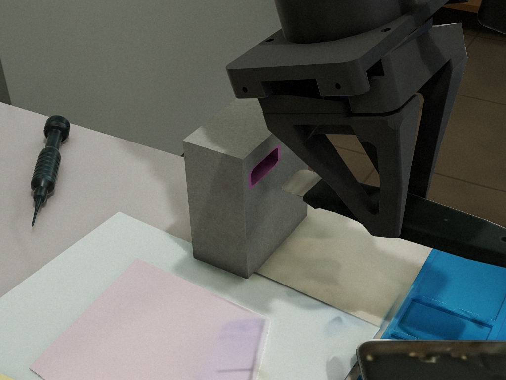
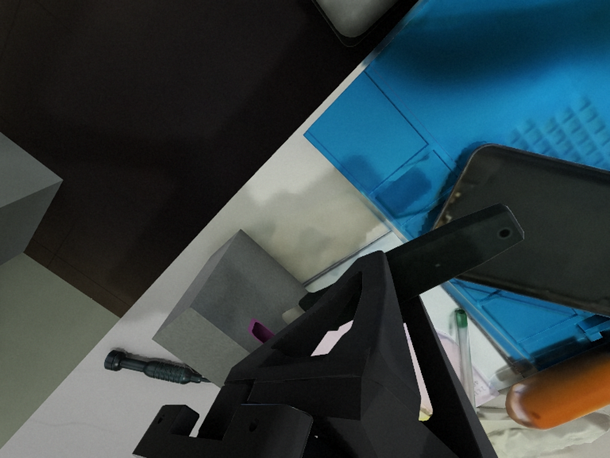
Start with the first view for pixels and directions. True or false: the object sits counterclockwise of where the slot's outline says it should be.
True.
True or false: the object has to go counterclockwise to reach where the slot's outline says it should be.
False.
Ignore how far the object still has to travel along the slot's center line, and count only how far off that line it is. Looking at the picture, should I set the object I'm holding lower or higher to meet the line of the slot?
higher
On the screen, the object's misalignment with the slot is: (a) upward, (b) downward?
(b) downward
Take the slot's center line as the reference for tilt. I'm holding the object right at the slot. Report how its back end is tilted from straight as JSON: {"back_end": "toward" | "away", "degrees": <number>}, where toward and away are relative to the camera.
{"back_end": "toward", "degrees": 6}
